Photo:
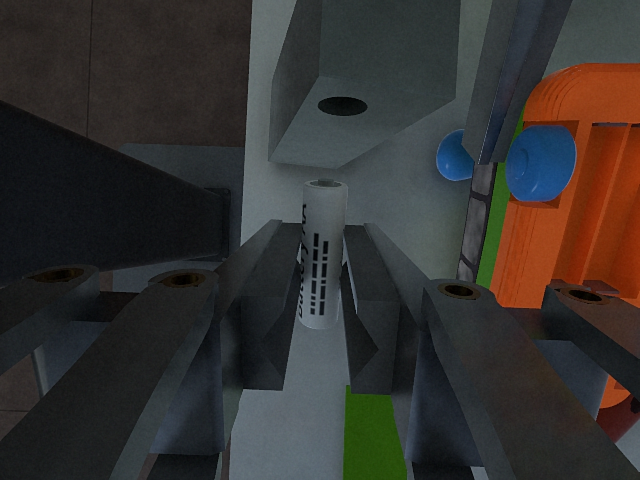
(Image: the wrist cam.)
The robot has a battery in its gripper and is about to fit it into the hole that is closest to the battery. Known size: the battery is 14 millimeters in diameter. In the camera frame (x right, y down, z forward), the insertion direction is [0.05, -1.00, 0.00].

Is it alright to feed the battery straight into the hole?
Not yet. Tilt the battery's rear end 20° to the near side, pivoting on its leading end. Move the battery 3.8 mm right and 3.0 mm to the near side. Then guide it straight in.
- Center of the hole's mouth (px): (342, 106)
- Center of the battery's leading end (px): (326, 179)
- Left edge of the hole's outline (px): (317, 105)
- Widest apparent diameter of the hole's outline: 50 px
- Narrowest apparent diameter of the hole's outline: 19 px
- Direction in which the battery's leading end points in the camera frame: [0.05, -0.94, -0.34]
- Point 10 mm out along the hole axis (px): (340, 140)
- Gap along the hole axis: 21.7 mm
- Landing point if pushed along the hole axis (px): (329, 110)
